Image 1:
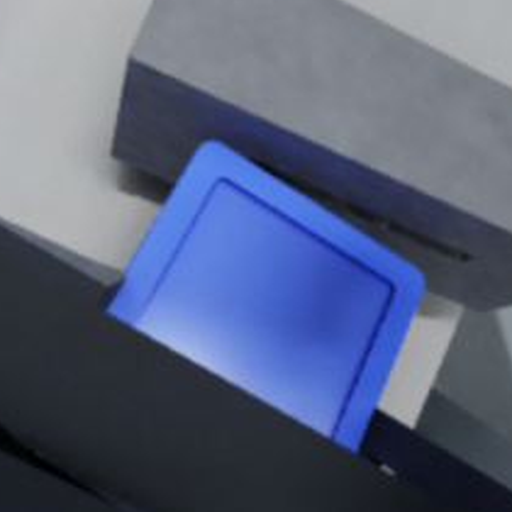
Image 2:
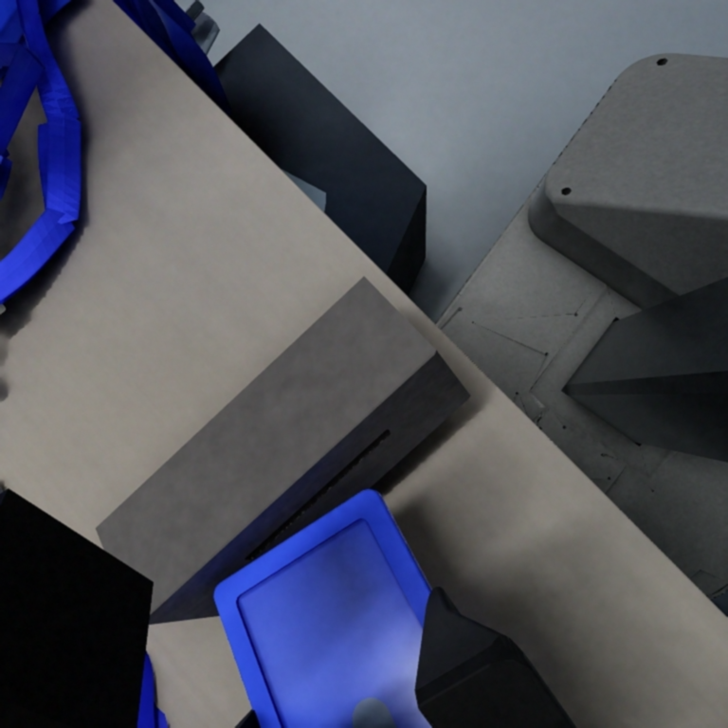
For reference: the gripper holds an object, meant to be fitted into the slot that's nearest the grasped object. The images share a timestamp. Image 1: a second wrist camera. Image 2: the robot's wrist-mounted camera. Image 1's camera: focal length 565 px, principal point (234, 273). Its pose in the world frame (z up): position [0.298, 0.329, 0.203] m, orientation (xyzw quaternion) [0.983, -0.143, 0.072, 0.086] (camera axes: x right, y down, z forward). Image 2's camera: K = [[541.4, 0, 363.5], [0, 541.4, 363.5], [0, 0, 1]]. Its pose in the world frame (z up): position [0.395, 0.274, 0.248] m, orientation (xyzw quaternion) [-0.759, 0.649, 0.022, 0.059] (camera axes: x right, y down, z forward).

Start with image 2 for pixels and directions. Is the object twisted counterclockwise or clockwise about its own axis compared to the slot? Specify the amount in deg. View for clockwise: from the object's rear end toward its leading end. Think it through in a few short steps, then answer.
Across its leading end, its midline runs from (215, 586) to (371, 486)
Matched to the slot, that would run from (217, 586) to (370, 485)
So it's rolled about 1° clockwise
=> Clockwise, 1 degree
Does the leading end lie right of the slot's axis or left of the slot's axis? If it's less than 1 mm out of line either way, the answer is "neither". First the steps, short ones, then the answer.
Leading end at (291, 537), slot at (318, 495)
Gap along the axis ≈ 7.4 mm
Pushed straight in, it lands at (281, 520)
Its miss has a component of 43.9 px left
Scale that way ≈ 2.9 px/mm
Offset = 43.9 / 2.9 = 15.1 mm
=> Left
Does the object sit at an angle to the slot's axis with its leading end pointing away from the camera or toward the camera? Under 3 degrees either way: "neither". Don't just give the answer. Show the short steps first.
If it were straight, the object would be seen about 70° from end-on
It's seen about 76° from end-on
Its rear end leans 76 - 70 = 6° away from the camera, so its leading end points toward the camera
=> Toward
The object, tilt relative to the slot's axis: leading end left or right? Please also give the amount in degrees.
Right, 8 degrees
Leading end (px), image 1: (319, 209)
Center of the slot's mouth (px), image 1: (361, 212)
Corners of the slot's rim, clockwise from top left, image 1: (249, 157), (474, 257), (461, 262), (243, 166)
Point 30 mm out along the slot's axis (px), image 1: (335, 313)
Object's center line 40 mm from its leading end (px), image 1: (251, 346)
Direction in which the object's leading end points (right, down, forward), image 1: [0.44, -0.84, 0.30]
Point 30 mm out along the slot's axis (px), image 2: (365, 566)
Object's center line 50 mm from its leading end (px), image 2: (357, 687)
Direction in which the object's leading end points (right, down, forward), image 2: [-0.46, -0.77, 0.45]
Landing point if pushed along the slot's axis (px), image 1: (326, 184)
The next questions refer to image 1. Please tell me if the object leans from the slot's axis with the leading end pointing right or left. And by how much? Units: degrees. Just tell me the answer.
Right, 9 degrees
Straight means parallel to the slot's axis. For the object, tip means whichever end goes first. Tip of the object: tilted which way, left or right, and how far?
9° to the right
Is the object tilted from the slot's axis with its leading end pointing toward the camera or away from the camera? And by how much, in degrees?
Away, 1 degree
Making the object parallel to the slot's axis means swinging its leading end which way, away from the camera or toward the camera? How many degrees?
Toward, 1 degree
